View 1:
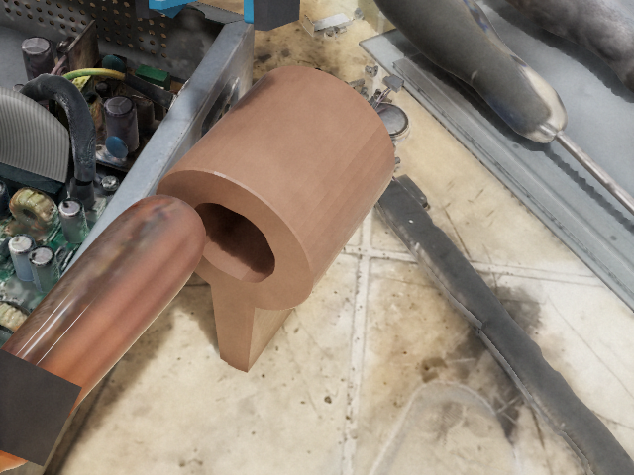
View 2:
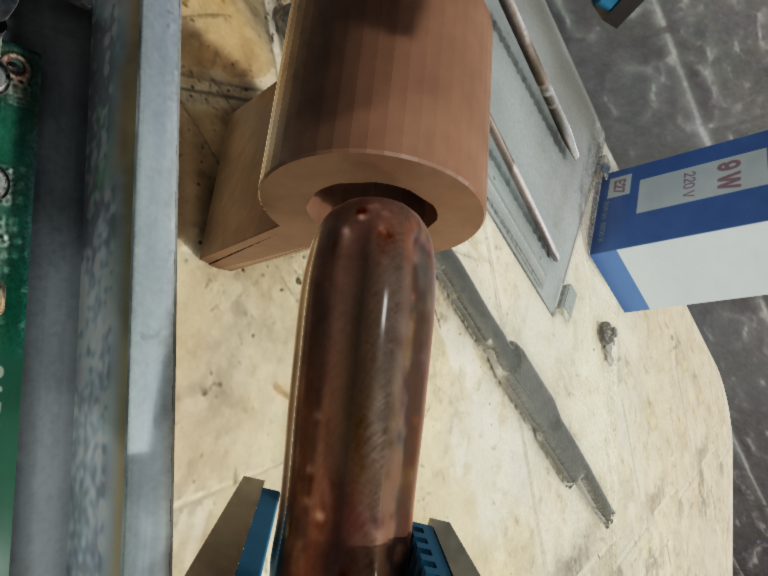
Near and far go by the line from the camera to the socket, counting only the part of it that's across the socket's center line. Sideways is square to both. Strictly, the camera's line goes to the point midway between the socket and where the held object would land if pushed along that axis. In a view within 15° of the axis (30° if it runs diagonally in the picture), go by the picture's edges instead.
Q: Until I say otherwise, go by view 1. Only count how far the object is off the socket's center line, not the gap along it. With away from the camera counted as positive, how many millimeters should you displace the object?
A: 6.1 mm
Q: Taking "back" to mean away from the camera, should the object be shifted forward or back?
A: back
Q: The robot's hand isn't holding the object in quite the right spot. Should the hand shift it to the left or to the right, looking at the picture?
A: It should shift it to the right.
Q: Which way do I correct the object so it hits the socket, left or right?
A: right
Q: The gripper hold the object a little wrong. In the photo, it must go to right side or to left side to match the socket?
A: Right side
